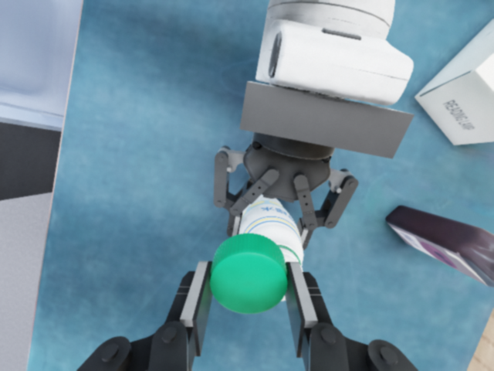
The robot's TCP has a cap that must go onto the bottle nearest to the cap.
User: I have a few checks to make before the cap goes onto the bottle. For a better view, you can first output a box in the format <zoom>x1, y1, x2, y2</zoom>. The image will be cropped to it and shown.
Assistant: <zoom>110, 130, 320, 340</zoom>
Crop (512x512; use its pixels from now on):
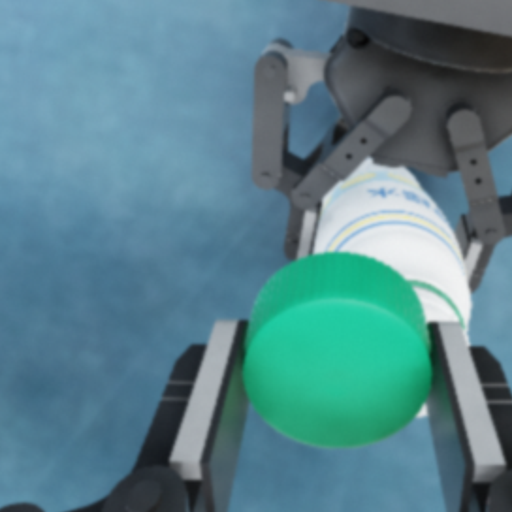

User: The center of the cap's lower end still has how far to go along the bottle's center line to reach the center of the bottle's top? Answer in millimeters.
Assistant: 23 mm

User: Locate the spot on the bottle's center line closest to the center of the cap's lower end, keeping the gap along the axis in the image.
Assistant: (424, 414)

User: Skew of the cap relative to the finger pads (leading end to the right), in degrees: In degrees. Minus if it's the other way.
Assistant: 0

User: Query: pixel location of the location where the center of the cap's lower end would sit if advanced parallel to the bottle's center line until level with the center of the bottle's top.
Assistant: (338, 288)

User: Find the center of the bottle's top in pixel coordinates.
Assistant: (411, 363)

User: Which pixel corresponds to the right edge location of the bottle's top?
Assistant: (471, 355)

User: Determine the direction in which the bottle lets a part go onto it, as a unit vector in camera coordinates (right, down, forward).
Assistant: [0.01, -0.11, 0.99]

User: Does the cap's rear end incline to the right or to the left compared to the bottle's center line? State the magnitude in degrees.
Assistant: 2° left

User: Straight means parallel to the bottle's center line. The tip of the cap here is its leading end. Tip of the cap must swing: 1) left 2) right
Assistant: 1

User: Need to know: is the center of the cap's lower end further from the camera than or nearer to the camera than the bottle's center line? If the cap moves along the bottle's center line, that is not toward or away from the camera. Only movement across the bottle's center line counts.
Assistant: nearer

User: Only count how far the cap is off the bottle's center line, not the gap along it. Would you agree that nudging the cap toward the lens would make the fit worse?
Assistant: Yes

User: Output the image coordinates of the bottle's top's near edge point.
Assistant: (404, 306)

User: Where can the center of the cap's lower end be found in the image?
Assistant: (337, 326)

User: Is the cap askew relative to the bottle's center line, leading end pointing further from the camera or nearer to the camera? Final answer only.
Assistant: nearer

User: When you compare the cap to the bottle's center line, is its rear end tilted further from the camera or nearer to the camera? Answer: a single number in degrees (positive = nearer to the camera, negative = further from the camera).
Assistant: -13

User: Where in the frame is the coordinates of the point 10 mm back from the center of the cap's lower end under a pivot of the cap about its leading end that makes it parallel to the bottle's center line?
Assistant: (337, 347)

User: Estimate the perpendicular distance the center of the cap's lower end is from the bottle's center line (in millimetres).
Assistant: 31
